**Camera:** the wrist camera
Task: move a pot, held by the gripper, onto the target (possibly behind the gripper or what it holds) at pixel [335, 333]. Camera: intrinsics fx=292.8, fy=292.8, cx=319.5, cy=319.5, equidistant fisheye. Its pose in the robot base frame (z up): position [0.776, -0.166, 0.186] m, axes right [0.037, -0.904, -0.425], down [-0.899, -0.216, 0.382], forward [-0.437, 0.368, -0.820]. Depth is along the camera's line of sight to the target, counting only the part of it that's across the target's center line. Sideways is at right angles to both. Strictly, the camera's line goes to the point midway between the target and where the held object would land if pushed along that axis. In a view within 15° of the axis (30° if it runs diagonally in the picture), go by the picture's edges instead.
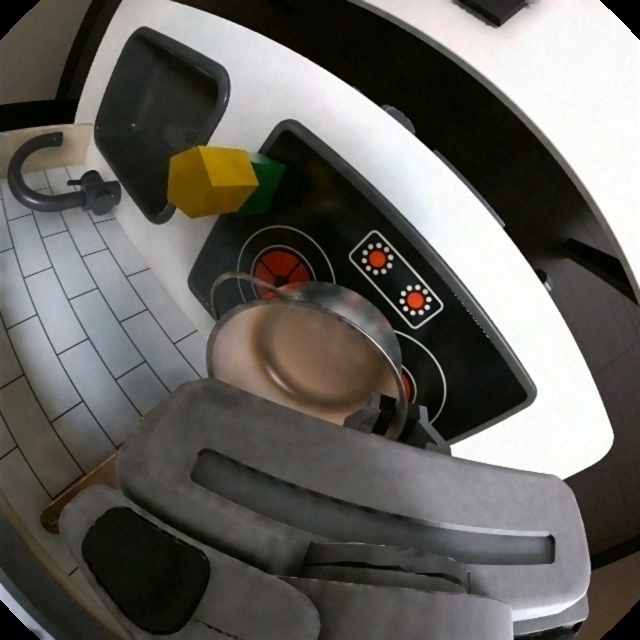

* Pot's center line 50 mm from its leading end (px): (297, 397)
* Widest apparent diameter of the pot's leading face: 133 px
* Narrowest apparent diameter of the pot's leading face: 106 px
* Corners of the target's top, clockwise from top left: (285, 126), (530, 398), (366, 471), (190, 283)
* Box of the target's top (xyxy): [190, 126, 530, 471]
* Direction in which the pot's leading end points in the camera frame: [0.31, -0.45, 0.84]
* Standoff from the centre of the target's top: 24 mm
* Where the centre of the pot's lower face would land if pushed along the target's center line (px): (337, 335)
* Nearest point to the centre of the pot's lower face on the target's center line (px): (322, 348)
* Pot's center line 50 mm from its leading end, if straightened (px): (287, 391)
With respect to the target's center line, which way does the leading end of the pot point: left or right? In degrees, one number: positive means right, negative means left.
-7
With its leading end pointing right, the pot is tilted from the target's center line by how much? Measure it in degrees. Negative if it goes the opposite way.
-7
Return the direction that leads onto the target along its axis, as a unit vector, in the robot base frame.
[0.00, 0.00, -1.00]
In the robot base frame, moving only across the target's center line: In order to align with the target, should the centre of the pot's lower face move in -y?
No
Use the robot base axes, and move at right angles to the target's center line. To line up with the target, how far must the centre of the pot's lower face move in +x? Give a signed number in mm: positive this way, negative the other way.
1
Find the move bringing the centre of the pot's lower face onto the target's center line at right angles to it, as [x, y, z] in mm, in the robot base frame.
[1.1, 1.6, 0.0]
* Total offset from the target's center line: 2 mm
